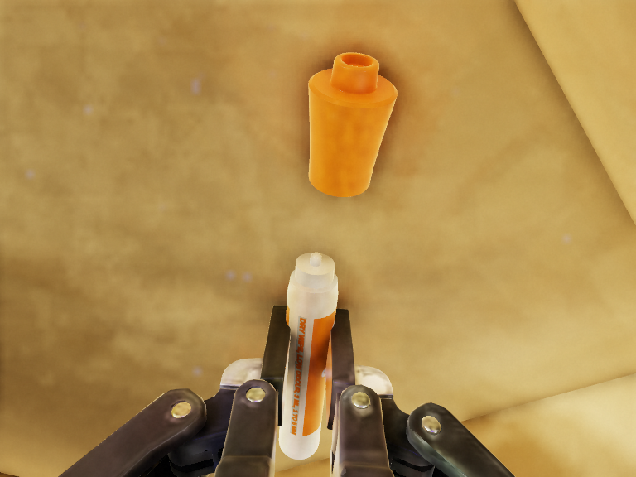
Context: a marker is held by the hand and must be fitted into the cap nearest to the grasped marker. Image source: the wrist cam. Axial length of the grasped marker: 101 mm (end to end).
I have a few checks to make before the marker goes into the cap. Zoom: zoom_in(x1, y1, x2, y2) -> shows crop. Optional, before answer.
zoom_in(190, 130, 450, 390)
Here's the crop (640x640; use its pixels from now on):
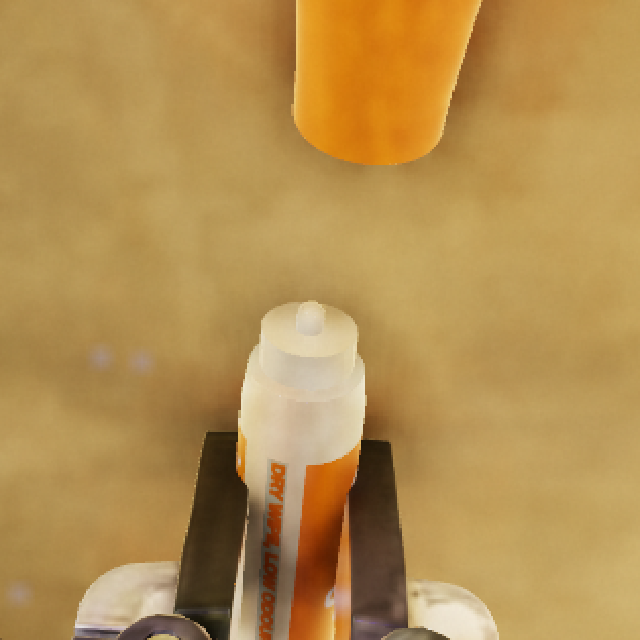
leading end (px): [311, 303]
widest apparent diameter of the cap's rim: 136 px
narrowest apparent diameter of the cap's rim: 80 px
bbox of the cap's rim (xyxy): [300, 78, 436, 160]
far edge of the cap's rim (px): [372, 79]
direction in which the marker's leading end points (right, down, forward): [0.08, -0.85, -0.52]

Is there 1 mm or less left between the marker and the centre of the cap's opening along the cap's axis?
no
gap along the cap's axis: 33 mm
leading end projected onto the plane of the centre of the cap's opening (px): [338, 89]
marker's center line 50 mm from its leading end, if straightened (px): [286, 511]

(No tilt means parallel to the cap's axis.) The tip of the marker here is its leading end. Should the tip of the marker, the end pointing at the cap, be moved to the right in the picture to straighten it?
Yes

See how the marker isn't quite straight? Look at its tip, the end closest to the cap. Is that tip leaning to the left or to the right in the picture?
Left

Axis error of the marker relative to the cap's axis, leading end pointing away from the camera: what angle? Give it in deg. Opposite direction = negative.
13

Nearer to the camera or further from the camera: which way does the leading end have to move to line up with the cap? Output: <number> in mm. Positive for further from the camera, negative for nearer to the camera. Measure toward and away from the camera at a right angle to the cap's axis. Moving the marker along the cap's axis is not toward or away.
-4

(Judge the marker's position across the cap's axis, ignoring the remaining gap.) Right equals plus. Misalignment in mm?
-3 mm

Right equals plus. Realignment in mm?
3 mm
